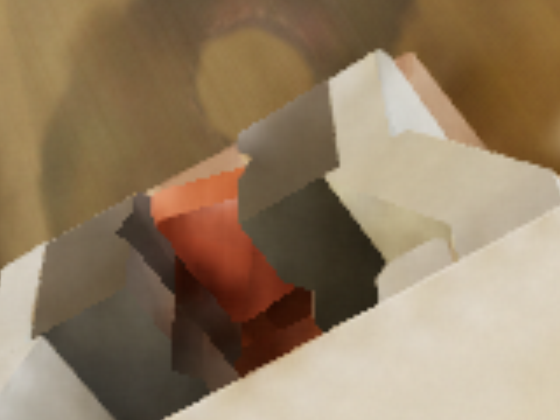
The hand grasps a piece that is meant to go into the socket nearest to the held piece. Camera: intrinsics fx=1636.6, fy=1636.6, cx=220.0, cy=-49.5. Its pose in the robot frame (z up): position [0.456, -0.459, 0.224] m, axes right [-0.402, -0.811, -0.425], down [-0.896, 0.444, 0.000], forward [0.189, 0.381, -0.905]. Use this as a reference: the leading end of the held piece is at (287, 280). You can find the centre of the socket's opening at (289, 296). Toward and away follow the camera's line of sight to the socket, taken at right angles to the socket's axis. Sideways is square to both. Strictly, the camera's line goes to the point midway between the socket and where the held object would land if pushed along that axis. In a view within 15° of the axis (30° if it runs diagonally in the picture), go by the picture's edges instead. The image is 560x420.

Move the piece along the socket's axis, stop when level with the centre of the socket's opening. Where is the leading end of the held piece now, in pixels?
(307, 303)
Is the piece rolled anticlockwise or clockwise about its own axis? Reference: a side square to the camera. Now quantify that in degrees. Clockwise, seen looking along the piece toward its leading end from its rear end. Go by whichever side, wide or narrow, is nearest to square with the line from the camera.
Clockwise, 16°
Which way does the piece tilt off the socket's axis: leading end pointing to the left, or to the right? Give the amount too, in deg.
Right, 1°
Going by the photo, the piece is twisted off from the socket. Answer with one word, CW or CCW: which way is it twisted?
CCW
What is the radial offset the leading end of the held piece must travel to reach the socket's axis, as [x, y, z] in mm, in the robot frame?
[1.2, 2.4, -2.0]
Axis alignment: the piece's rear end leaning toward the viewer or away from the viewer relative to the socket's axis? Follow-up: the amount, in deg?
Toward, 2°
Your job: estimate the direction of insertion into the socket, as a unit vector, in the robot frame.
[-0.84, -0.03, -0.54]
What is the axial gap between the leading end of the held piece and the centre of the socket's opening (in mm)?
3 mm
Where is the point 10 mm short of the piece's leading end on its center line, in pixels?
(222, 208)
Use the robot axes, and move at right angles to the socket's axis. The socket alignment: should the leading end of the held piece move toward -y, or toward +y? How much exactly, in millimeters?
+y, 2 mm
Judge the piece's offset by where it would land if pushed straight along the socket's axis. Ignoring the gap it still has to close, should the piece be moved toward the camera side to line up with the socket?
No
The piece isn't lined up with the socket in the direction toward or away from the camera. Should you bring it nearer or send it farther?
Farther
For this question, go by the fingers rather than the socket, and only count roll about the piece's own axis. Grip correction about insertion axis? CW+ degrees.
+5°
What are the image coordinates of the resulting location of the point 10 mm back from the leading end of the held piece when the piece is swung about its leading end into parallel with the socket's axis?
(223, 206)
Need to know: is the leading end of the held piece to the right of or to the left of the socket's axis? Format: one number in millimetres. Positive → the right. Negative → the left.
1
